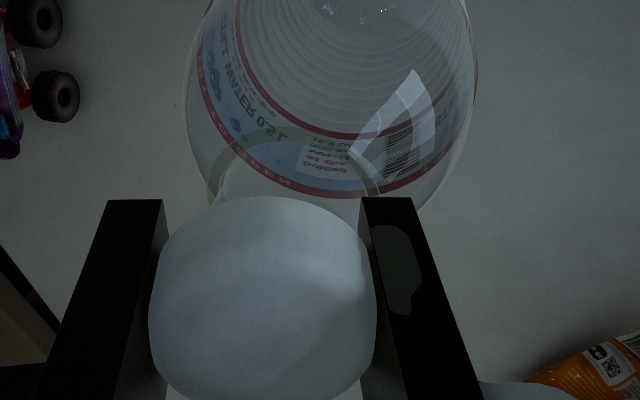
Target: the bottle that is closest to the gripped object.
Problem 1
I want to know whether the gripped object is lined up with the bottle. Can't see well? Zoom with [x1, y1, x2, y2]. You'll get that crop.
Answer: [90, 80, 380, 370]
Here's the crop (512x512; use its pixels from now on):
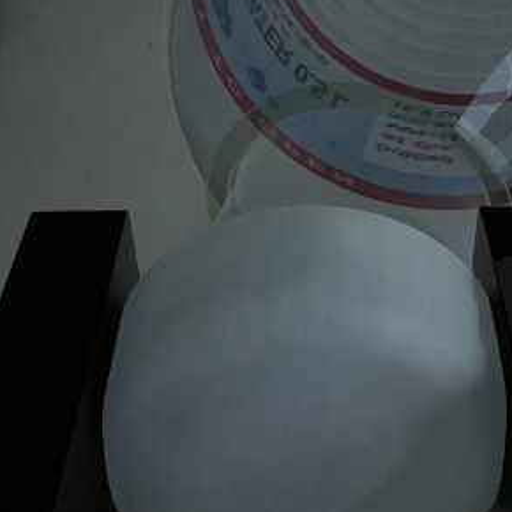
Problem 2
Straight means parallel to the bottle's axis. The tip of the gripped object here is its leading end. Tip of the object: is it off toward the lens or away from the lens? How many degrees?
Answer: Away from the lens, 5.3°
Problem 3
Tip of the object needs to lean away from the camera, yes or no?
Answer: No
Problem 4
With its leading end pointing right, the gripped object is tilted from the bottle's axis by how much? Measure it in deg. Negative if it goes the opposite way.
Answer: -12.1
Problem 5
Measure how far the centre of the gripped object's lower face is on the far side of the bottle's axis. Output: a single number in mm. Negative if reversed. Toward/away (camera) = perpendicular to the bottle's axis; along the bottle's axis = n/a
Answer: 0.5
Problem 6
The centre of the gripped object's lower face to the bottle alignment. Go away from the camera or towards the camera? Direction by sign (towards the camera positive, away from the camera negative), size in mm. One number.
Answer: 0.5
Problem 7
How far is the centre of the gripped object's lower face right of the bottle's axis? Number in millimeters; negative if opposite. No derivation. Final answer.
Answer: -0.2
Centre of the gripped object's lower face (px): (310, 356)
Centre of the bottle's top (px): (332, 299)
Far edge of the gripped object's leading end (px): (273, 479)
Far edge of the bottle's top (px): (302, 389)
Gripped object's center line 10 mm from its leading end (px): (309, 459)
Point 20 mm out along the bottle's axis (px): (264, 505)
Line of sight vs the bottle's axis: 43.3 degrees
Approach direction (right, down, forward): [0.15, -0.58, 0.80]
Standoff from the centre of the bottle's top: 6.2 mm
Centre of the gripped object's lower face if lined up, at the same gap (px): (314, 353)
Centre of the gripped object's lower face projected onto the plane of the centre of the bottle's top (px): (328, 302)
